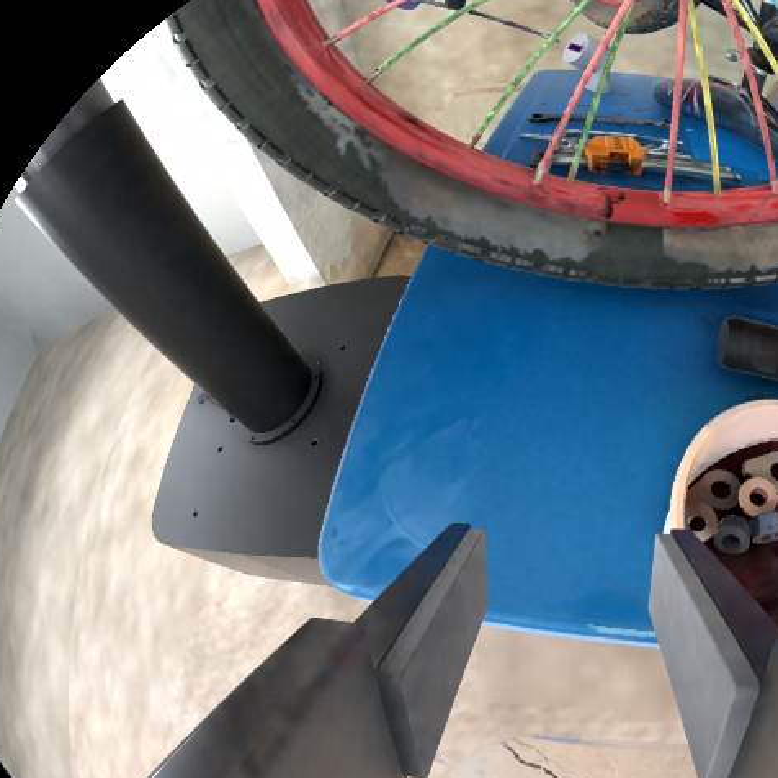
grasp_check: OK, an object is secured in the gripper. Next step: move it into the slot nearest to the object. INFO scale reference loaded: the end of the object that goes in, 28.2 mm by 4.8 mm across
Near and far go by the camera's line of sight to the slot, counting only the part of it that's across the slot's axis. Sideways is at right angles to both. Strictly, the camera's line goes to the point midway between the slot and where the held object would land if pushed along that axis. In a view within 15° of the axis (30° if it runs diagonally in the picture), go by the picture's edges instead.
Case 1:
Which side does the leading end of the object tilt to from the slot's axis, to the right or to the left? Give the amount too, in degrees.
3° right

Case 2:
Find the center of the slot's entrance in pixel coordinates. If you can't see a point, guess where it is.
[575, 47]

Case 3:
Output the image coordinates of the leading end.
[557, 40]

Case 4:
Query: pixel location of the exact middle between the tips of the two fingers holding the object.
[454, 6]

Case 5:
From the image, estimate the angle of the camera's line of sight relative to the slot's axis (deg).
64

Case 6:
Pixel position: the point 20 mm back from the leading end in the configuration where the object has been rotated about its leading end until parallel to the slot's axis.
[544, 34]

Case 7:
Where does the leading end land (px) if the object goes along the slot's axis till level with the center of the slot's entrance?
[575, 49]
